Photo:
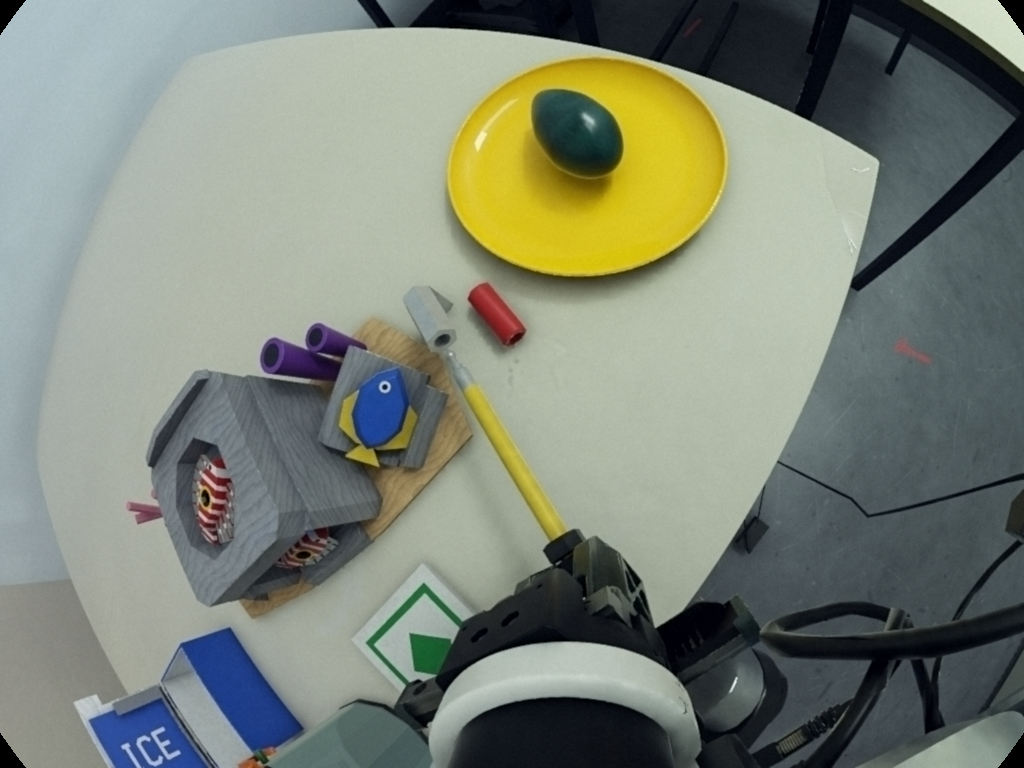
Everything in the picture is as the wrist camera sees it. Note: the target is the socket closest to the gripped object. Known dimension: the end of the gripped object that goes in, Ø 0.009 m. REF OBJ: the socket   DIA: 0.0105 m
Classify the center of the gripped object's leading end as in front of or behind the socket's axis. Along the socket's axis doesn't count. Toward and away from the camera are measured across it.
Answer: in front
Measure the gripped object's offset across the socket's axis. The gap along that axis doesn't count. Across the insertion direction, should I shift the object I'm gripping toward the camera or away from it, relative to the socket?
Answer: I should shift it away from the camera.
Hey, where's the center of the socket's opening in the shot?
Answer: (442, 340)
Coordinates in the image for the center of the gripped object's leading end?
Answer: (447, 350)
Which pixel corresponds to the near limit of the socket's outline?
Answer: (439, 335)
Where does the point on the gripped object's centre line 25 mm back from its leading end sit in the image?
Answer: (466, 383)
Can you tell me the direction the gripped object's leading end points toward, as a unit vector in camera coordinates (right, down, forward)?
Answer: [-0.49, -0.74, 0.46]
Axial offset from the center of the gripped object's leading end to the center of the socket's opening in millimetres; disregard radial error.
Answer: 9 mm
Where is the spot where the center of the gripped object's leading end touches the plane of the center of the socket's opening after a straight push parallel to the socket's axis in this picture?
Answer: (440, 338)
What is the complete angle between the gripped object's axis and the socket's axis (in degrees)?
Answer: 0.7
